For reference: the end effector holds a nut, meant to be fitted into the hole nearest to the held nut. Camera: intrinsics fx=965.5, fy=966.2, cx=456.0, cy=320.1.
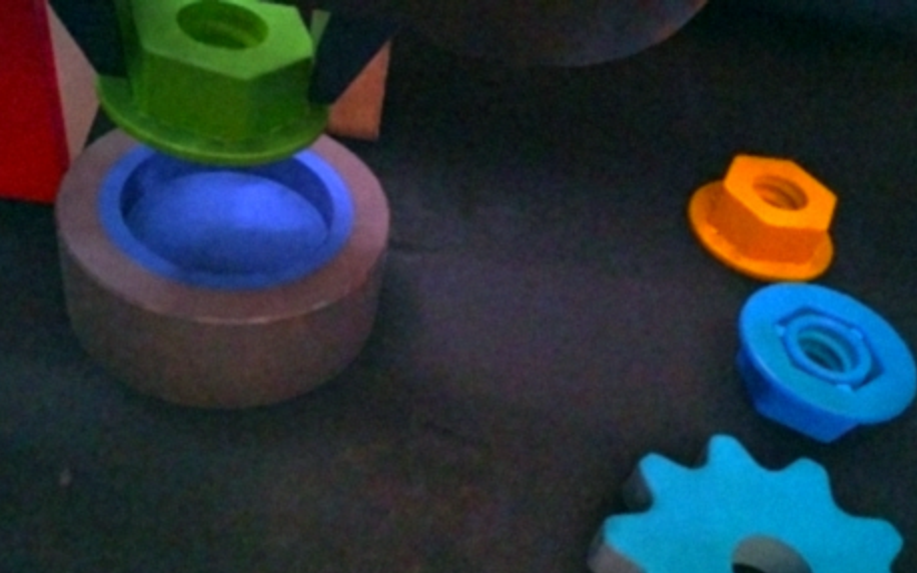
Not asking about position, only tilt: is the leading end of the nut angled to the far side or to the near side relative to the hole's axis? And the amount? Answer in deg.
Near side, 0.3 degrees

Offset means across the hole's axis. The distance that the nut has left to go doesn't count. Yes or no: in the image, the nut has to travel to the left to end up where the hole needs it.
No

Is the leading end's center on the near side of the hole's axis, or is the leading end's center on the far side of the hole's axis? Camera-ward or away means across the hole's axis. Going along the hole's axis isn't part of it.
Near side

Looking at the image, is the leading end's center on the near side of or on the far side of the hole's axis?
Near side

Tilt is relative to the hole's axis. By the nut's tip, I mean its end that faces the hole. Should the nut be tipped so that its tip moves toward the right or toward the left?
Its tip should move toward the right.

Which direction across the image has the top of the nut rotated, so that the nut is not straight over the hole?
Right
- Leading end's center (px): (216, 97)
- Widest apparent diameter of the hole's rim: 214 px
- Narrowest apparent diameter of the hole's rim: 135 px
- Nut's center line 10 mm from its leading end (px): (221, 39)
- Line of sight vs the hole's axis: 50.0 degrees
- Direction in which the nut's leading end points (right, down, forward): [-0.25, 0.68, 0.68]
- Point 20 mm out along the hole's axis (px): (232, 104)
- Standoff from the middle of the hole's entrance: 23.8 mm
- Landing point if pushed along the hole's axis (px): (214, 216)
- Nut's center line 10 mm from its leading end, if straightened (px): (217, 38)
